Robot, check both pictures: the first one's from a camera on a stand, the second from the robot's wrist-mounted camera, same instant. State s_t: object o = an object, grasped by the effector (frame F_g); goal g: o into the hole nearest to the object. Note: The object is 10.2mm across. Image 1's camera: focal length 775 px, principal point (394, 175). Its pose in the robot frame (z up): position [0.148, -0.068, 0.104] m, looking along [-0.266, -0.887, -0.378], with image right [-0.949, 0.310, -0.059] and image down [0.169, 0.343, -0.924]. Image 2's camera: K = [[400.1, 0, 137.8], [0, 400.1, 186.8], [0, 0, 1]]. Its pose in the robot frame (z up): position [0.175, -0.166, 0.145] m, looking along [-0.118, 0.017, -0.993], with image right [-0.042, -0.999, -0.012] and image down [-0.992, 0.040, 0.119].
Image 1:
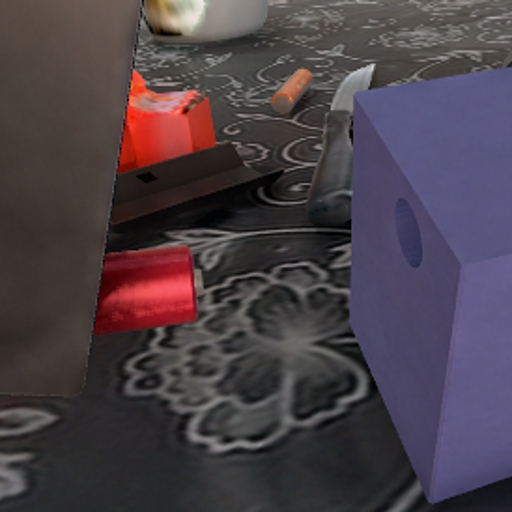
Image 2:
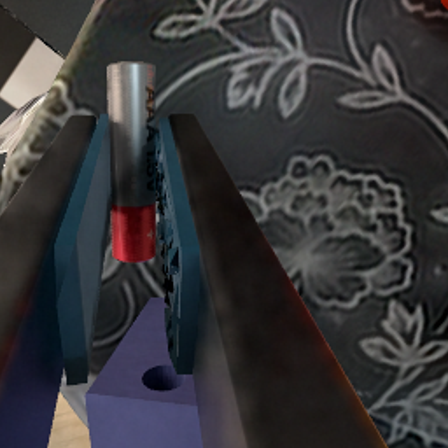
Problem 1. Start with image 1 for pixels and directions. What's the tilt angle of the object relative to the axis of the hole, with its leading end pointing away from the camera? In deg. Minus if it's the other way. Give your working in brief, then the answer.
If it were straight, the object would be seen about 87° from end-on
It's seen about 89° from end-on
Its back end leans 89 - 87 = 2° further from the camera, so its leading end points nearer to the camera
So: -2

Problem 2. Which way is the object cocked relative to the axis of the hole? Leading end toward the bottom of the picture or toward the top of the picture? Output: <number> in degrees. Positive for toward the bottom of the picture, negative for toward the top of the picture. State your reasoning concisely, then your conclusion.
Leading end at (202, 281)
10 mm back along its center line: (123, 291)
If it were straight, that would be at (124, 299)
The difference has a component of 7.9 px toward the top of the picture
At about 7.73 px/mm, that's 7.9 / 7.73 = 1.0 mm
Its back end leans asin(1.0 / 10) = 6° that way, so its leading end points toward the bottom of the picture
So: 6

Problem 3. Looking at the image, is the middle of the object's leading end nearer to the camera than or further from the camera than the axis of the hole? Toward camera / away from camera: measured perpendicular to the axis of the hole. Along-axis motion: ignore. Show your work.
Image 1: leading end at (202, 281), hole at (408, 233)
Image 2: leading end at (134, 259), hole at (163, 377)
Let g be the gap along the axis, d the offset away from image 1's camera, and s the offset downward in image 1
s ≈ 0.3 mm
In image 1 it looks 28.2 mm out along the axis: 0.95 g + 0.31 d = 28.2
In image 2 it looks -4.4 mm across the axis (right is positive): 0.88 d - 0.47 s = -4.4
Solving: g = 31.3 mm, d = -4.8 mm
So: nearer
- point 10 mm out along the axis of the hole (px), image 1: (345, 247)
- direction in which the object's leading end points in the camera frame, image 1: [0.96, -0.09, 0.27]
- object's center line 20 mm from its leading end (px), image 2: (132, 175)
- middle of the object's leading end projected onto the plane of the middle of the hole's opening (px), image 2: (146, 383)
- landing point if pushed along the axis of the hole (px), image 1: (418, 232)

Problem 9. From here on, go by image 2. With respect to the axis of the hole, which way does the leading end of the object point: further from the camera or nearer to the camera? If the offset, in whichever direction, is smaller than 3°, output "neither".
further

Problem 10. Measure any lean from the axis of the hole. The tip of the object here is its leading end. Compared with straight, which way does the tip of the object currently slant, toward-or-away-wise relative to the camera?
Away from the camera
